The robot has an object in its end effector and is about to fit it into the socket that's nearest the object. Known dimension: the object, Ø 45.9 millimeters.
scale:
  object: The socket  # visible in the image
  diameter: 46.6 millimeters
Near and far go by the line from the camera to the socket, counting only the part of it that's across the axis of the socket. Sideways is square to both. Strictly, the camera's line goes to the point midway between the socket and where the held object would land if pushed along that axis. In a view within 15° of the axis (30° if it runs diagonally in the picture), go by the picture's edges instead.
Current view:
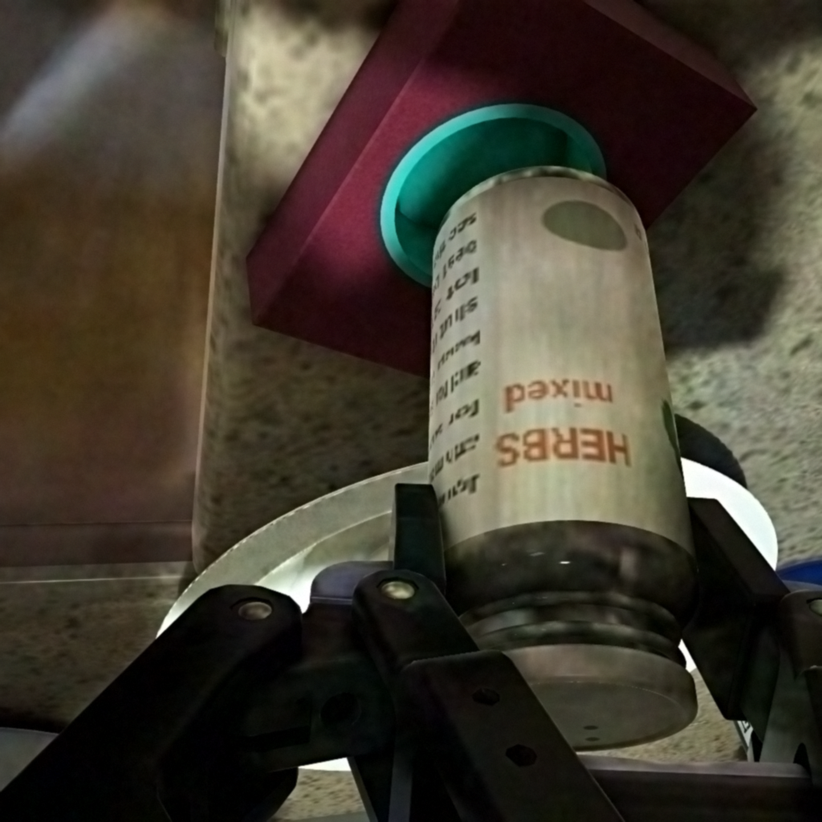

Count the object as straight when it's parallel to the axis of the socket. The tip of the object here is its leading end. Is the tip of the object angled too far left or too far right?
Too far right

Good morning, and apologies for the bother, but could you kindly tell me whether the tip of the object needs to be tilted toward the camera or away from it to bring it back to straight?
Away

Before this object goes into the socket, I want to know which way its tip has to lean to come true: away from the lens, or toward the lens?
Away from the lens

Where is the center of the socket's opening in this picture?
(494, 208)

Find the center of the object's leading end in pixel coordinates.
(537, 238)

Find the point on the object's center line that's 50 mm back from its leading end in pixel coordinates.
(549, 426)

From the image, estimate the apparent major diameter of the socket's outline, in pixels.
206 px

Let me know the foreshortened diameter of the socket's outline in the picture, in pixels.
158 px

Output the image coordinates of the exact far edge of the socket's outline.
(522, 275)

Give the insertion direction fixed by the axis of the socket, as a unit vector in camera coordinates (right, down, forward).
[-0.18, -0.74, 0.64]

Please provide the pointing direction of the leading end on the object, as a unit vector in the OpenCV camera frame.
[0.03, -0.82, 0.57]

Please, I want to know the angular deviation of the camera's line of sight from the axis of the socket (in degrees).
40°

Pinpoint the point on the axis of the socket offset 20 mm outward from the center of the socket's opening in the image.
(515, 264)

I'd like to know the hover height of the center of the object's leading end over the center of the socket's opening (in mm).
13.4 mm

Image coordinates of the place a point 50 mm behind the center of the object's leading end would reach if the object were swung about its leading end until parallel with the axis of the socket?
(607, 406)

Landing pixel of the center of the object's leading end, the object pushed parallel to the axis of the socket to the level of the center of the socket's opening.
(522, 201)
